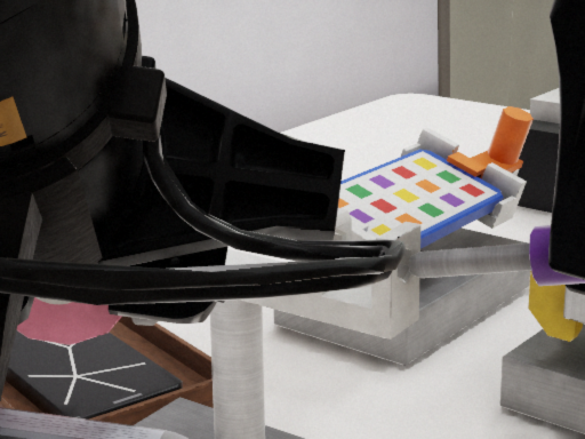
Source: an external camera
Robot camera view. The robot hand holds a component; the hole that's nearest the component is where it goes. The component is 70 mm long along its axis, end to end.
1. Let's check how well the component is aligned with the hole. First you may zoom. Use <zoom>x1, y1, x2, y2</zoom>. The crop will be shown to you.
<zoom>390, 190, 540, 340</zoom>
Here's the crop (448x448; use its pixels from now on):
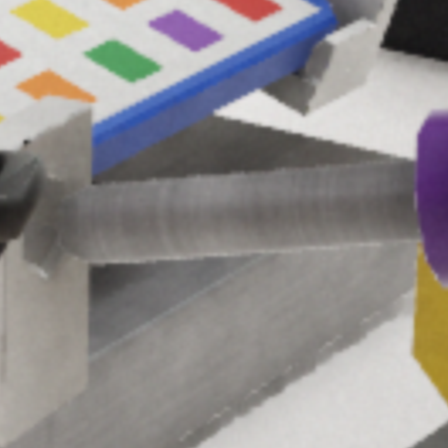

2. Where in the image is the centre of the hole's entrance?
(49,220)

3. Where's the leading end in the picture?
(64,227)

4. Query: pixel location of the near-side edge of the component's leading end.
(53,223)

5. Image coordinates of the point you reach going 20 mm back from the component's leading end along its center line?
(255,212)

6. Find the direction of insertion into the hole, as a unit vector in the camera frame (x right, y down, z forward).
[-0.82, -0.17, 0.54]

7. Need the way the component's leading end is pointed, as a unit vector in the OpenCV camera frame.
[-0.91, 0.09, 0.41]

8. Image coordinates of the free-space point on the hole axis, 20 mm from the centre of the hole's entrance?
(226,260)

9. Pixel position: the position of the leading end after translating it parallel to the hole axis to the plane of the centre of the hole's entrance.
(48,223)

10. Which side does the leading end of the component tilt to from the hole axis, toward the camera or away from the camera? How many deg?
7° toward

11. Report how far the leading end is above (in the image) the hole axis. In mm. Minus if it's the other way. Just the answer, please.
-0.3

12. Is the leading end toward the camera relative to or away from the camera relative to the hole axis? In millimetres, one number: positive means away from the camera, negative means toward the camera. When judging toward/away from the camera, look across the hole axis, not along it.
-0.1
